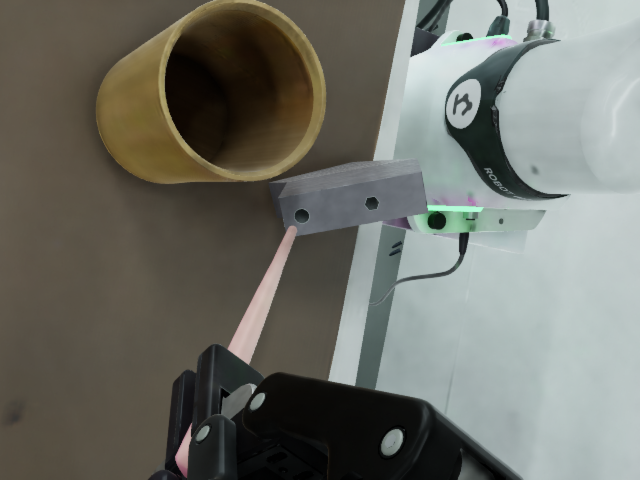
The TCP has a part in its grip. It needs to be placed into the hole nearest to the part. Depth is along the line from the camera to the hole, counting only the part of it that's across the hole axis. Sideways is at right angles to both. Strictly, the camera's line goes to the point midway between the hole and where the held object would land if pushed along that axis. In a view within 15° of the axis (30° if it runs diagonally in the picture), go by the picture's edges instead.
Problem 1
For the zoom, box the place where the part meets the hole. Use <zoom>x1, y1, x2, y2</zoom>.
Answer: <zoom>250, 170, 350, 270</zoom>
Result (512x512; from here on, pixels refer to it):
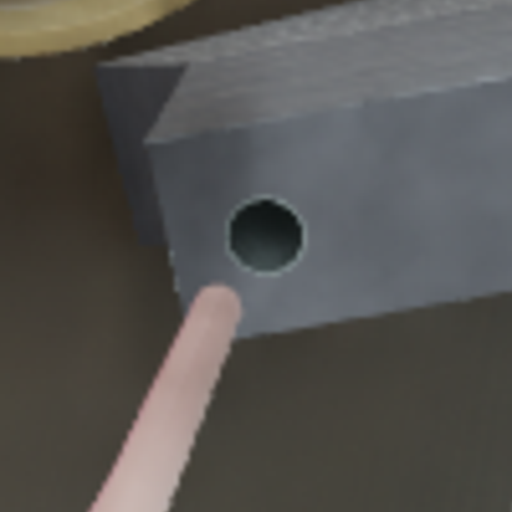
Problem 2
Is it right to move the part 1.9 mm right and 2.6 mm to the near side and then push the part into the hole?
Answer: Yes. It's already straight, so go ahead.
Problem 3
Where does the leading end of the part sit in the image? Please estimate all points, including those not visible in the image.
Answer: (218, 305)
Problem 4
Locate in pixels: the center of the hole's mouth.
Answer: (265, 236)
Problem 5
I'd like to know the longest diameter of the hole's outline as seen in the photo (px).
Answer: 75 px
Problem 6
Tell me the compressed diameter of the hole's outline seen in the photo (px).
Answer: 72 px
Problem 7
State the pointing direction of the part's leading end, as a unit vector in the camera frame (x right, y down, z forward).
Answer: [0.07, -0.27, 0.96]
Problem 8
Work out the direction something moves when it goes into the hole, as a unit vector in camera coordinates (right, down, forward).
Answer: [0.07, -0.28, 0.96]
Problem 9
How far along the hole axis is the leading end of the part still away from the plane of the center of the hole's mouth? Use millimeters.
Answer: 22.9 mm
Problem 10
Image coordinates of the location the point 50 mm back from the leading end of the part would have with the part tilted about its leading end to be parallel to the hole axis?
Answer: (159, 450)
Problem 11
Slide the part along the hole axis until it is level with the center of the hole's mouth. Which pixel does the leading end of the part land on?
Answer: (241, 251)
